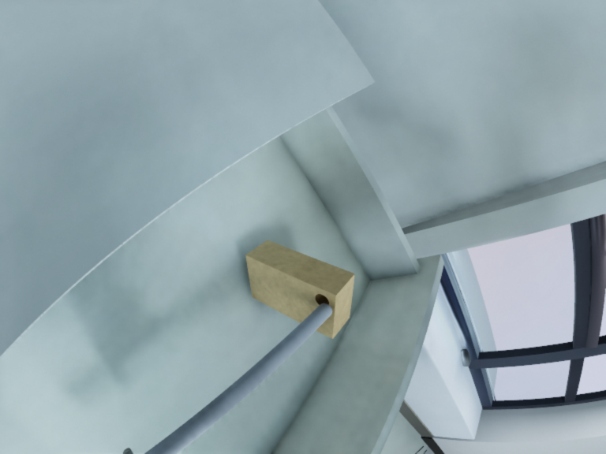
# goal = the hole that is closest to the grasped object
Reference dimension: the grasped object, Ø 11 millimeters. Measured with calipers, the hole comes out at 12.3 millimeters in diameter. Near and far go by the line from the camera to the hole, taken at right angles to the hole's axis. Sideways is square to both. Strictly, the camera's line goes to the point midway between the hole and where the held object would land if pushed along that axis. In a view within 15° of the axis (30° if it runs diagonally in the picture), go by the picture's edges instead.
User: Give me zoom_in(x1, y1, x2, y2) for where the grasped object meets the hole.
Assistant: zoom_in(270, 270, 370, 370)
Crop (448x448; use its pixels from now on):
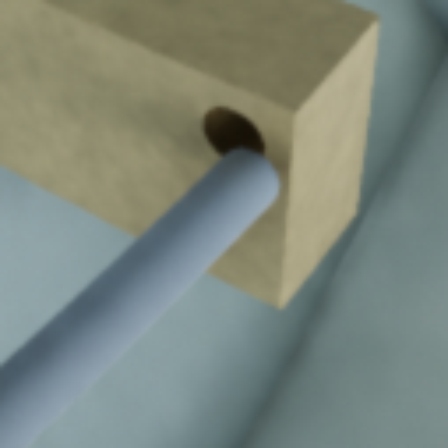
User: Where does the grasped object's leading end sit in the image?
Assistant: (257, 169)
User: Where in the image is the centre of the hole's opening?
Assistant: (233, 137)
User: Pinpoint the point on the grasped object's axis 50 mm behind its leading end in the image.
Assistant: (56, 365)
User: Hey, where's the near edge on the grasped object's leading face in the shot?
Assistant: (269, 156)
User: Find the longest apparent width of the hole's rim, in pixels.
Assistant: 74 px
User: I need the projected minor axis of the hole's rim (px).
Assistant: 45 px
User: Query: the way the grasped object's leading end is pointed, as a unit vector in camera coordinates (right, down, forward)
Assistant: [0.63, -0.42, 0.65]
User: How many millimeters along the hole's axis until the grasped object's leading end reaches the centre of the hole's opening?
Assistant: 1.7 mm
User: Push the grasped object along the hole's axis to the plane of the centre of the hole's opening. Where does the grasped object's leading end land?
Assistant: (262, 163)
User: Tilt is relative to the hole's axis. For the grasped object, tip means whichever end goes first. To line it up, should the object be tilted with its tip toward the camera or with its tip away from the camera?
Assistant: Tilt it 4° with its tip away from the camera.
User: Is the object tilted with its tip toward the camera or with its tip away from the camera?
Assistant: It's tilted 4° with its tip toward the camera.
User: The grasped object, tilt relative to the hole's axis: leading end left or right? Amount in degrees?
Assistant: Right, 3°
